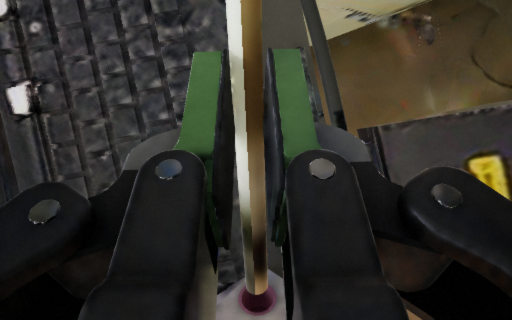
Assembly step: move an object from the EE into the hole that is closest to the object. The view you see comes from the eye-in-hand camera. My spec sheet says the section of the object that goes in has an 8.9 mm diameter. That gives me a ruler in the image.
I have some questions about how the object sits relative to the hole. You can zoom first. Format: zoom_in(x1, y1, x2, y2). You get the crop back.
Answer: zoom_in(200, 200, 320, 320)
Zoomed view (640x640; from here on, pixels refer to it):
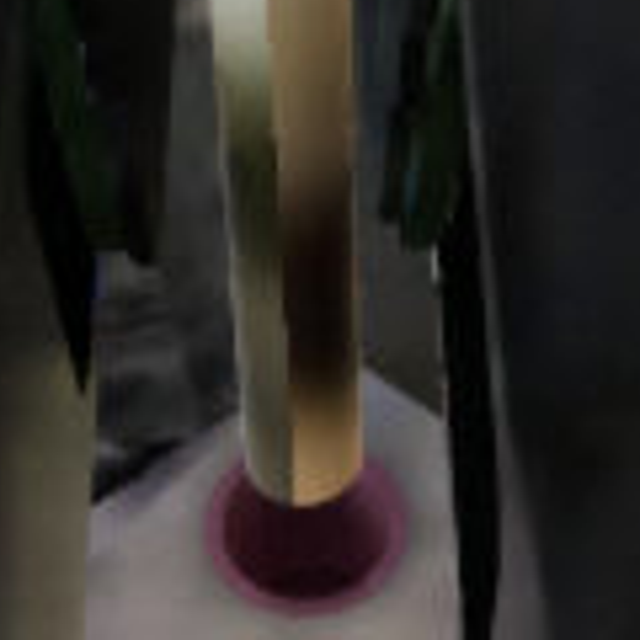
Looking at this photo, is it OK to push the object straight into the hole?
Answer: Yes. It's lined up and straight, so push it straight in.
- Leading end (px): (303, 456)
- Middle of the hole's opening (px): (306, 522)
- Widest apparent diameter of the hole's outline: 172 px
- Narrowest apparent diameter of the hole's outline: 148 px
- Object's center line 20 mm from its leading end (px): (294, 261)
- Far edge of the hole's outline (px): (301, 450)
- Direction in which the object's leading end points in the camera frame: [0.03, 0.87, 0.50]
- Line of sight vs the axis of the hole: 36°
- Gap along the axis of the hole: 8 mm
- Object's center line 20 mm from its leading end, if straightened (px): (291, 267)
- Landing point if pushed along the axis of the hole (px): (308, 522)
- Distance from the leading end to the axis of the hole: 0 mm
